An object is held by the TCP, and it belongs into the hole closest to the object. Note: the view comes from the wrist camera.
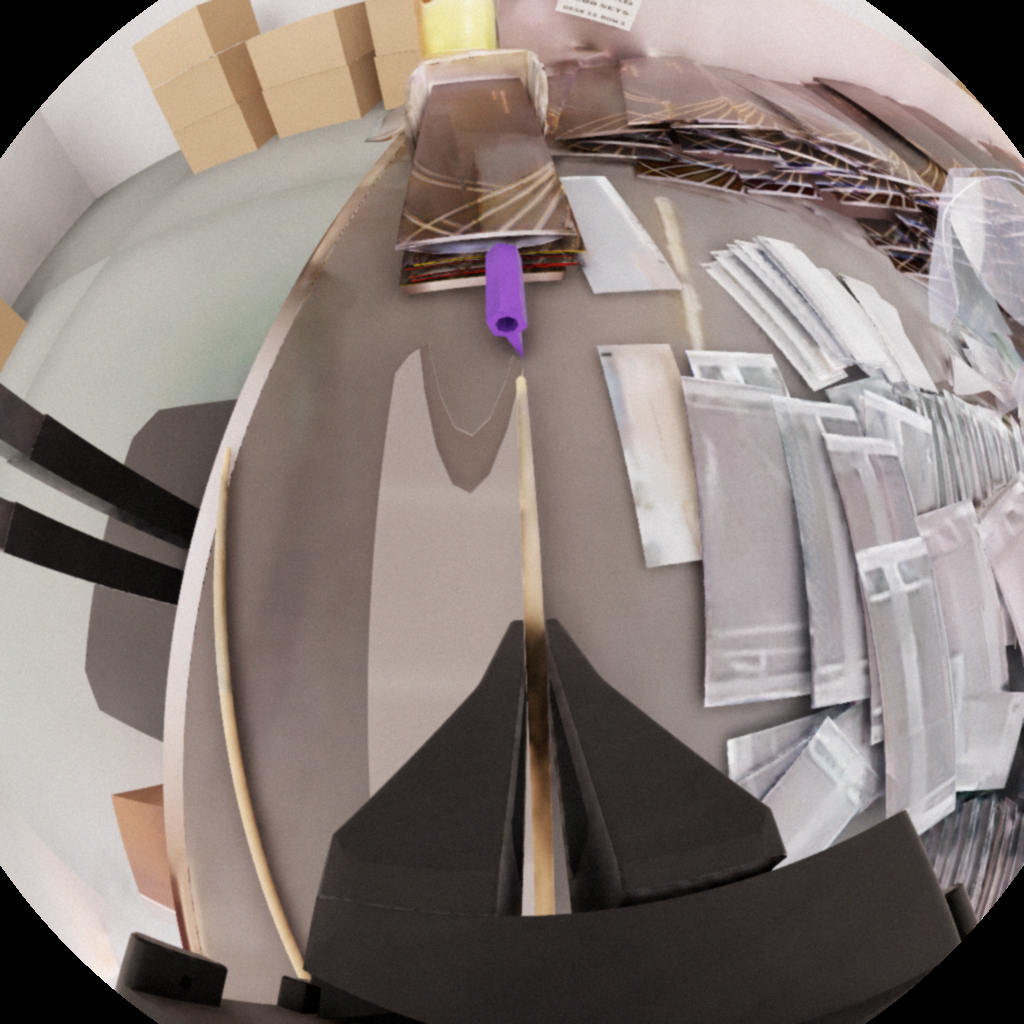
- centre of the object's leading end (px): (520,377)
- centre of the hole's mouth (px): (507,324)
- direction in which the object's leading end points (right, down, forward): [-0.03, -0.91, 0.41]
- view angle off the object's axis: 48 deg
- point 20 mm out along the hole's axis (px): (508,365)
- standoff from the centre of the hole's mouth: 25 mm
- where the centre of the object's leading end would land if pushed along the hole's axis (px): (517,326)
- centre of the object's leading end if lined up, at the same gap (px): (509,375)
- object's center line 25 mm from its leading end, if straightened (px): (524,440)

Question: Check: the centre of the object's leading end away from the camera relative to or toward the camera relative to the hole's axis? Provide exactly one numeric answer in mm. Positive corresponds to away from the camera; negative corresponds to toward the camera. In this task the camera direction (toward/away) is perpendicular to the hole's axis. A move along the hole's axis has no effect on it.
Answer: 2

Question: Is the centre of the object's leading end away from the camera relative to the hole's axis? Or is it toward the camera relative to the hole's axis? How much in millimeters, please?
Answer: 2 mm away

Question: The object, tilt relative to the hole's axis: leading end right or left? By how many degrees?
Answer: 0 deg

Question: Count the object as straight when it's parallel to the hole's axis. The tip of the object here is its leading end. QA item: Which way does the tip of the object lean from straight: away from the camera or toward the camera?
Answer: The tip leans 5° away from the camera.

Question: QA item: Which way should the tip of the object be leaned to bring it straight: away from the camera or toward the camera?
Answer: The tip should be leaned 5° toward the camera.
